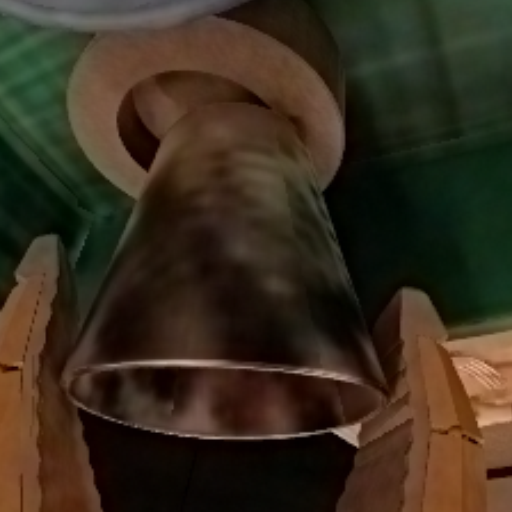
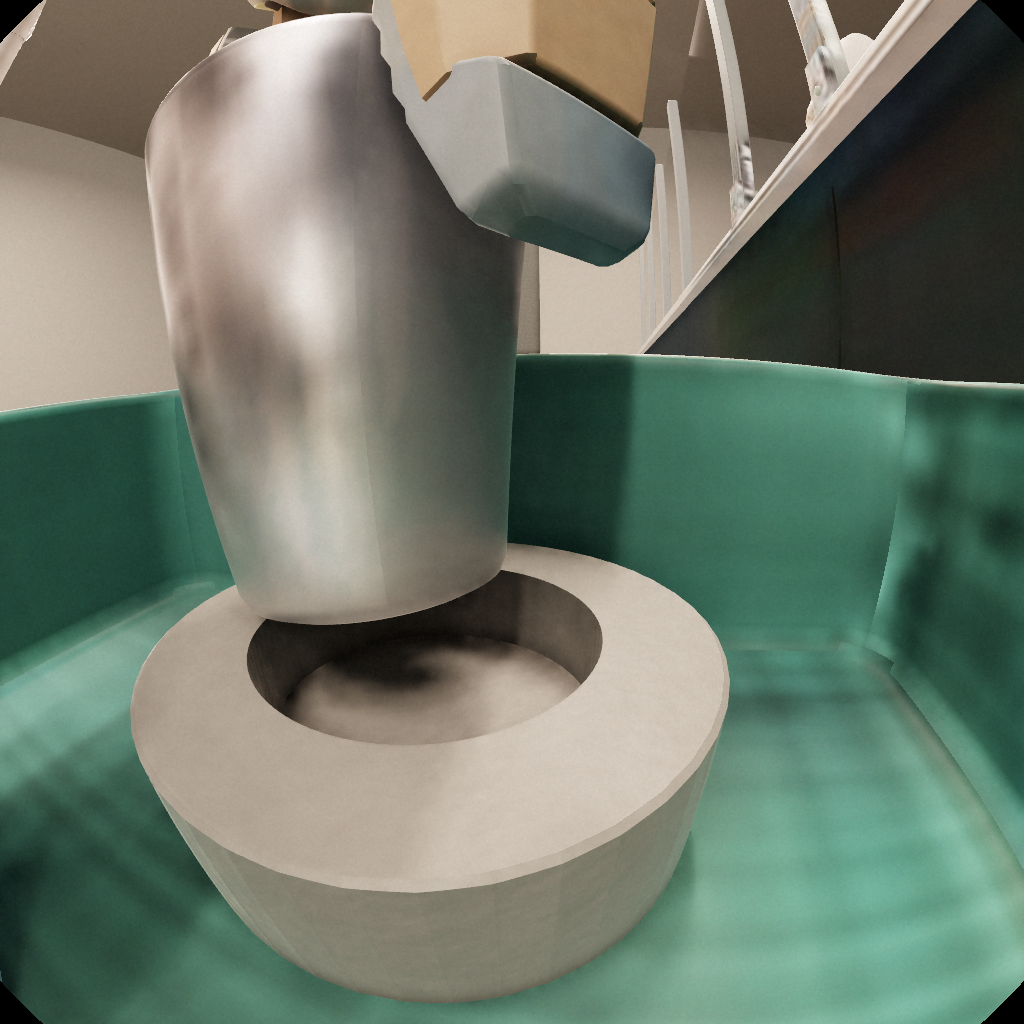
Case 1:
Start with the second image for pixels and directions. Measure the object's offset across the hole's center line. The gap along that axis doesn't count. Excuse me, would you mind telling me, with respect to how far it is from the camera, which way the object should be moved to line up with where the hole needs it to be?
Nearer the camera

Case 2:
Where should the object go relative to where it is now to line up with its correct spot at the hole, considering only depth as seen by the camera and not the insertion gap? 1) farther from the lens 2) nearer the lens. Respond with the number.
2

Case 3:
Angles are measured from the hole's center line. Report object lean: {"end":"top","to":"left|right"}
{"end":"top","to":"left"}

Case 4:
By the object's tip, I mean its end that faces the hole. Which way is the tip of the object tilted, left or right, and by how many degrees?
Right, 3.6 degrees

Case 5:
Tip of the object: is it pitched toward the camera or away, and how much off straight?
Toward, 6.5°

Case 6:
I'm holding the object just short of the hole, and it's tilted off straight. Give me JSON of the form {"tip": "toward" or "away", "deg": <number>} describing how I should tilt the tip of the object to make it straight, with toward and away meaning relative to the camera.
{"tip": "away", "deg": 6.5}

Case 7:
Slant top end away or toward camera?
toward

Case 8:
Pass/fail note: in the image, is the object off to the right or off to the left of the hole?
Off to the left
